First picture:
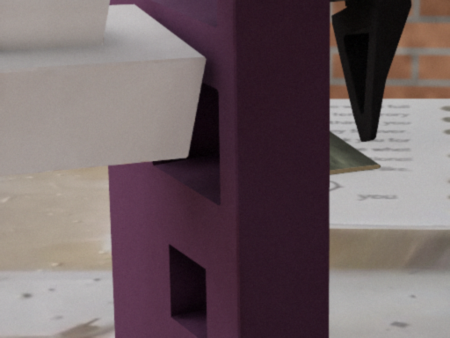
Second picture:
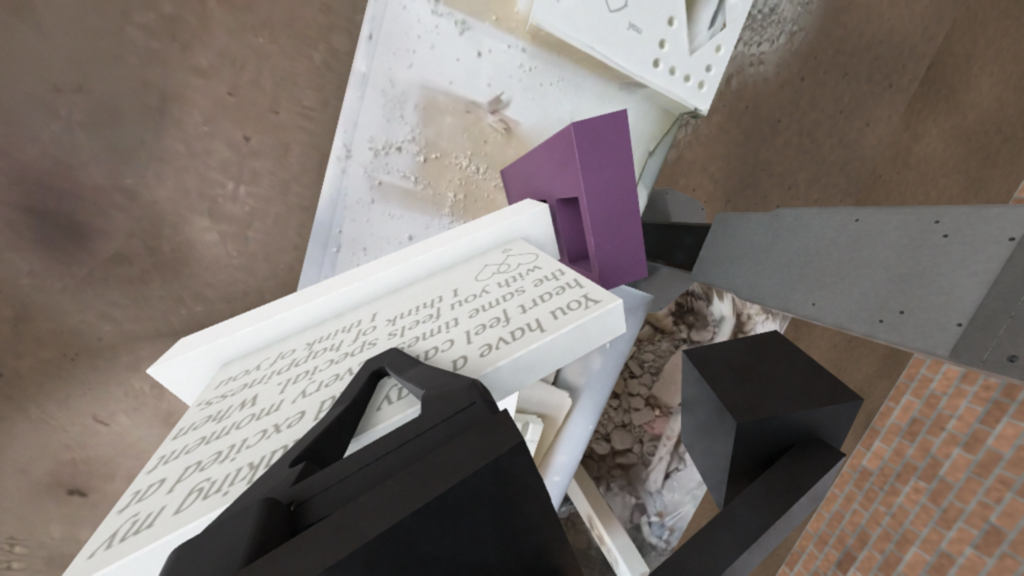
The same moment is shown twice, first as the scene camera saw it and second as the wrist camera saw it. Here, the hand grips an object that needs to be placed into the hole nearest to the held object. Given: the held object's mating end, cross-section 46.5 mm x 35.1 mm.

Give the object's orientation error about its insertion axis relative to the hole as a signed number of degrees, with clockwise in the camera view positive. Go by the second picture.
11°
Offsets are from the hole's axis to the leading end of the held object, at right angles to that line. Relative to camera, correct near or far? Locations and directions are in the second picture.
Far
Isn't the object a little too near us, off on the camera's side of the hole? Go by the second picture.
Yes
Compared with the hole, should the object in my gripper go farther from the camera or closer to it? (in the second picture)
It should go farther from the camera.
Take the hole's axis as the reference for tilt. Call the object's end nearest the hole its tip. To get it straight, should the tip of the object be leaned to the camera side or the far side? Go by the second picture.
Lean it 5° to the camera side.
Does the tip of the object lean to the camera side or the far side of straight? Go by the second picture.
It leans to the far side, by 5°.
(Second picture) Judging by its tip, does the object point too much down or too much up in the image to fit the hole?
up
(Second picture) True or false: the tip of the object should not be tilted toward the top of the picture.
True
